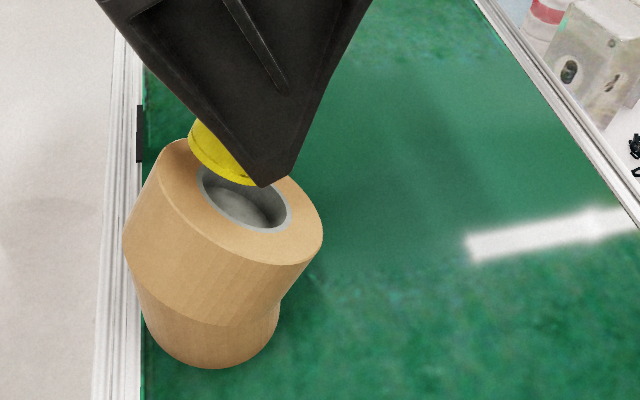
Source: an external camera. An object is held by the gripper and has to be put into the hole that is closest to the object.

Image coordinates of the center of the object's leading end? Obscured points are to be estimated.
[230, 155]
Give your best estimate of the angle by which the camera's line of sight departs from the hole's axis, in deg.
59
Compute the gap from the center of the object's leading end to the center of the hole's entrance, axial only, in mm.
11
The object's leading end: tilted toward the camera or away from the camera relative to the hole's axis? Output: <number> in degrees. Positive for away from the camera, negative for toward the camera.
-1
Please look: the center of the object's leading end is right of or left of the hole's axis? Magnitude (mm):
12 mm left
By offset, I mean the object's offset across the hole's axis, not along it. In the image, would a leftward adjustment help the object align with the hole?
No
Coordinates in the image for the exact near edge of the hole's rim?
[233, 218]
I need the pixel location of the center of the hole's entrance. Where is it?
[245, 194]
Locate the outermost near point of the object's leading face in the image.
[217, 174]
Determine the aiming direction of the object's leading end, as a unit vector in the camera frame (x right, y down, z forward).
[-0.52, 0.73, 0.44]
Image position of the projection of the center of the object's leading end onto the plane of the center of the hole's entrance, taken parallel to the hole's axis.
[216, 179]
